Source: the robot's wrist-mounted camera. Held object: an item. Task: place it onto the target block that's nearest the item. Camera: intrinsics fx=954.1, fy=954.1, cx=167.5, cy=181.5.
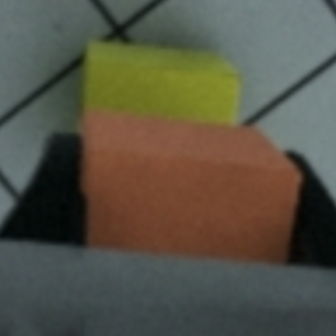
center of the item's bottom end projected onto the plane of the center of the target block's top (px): [153, 167]
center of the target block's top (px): [156, 144]

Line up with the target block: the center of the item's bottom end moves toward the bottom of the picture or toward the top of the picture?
up

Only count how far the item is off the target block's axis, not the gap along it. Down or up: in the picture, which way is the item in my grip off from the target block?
down

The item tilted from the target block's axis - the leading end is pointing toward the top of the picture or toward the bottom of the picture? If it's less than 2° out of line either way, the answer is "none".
none

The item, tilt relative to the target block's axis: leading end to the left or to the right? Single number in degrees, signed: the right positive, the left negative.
-2

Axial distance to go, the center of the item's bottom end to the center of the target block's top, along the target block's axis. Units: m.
Hard to tell when looking along the axis: about 0.0100 to 0.0310 m. A look from the side would help.
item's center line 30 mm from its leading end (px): [179, 253]
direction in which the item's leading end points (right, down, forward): [-0.11, -0.27, 0.96]
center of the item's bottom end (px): [161, 201]
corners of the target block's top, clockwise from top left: [85, 58], [242, 74], [223, 225], [71, 213]
